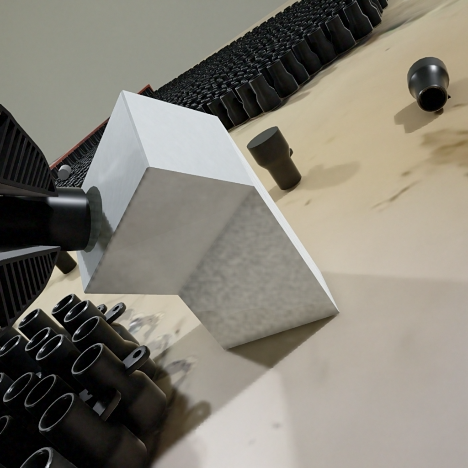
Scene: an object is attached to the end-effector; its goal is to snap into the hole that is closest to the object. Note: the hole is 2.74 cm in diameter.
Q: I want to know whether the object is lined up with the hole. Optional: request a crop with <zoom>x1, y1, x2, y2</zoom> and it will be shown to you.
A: <zoom>0, 140, 170, 310</zoom>
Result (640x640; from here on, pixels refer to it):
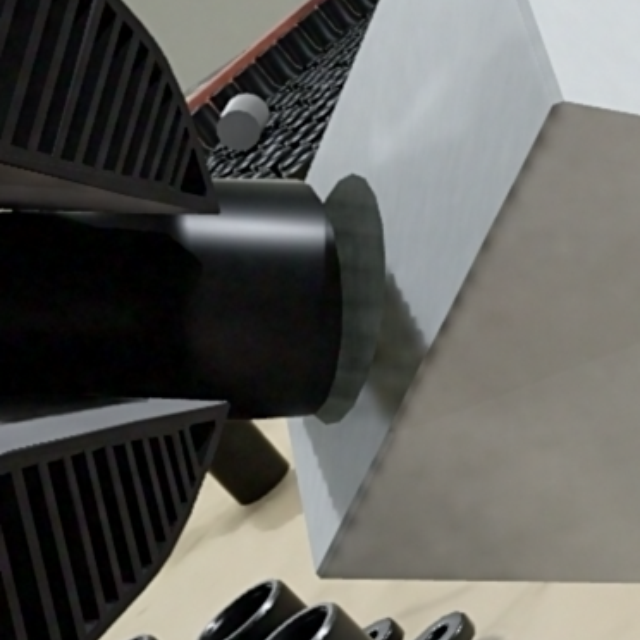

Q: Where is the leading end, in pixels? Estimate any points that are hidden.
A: [300, 299]

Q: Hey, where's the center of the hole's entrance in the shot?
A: [339, 298]

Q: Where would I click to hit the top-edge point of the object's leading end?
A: [297, 179]

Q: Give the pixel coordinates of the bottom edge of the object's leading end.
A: [302, 417]

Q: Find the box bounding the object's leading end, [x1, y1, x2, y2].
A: [262, 180, 342, 416]

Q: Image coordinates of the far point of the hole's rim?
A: [299, 294]

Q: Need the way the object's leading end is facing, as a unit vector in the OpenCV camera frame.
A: [0.80, -0.04, 0.60]

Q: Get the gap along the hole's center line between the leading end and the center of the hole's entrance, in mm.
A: 2.5

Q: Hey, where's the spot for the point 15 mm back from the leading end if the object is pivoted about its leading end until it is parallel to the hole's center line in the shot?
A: [159, 284]

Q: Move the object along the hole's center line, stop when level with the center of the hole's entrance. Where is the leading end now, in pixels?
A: [322, 301]

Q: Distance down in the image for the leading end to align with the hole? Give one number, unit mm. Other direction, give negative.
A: -0.5

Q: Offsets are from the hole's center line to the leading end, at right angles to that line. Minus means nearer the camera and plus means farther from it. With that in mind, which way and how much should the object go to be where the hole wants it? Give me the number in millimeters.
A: -5.6 mm

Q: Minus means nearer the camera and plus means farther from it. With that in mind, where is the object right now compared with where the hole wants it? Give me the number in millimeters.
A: +5.6 mm

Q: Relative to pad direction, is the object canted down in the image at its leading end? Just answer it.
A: No

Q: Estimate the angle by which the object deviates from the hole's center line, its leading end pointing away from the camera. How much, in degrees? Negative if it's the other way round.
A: +1

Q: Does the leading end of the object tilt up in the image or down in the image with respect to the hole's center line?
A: Up

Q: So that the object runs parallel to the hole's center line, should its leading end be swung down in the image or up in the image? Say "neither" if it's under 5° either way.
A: Down
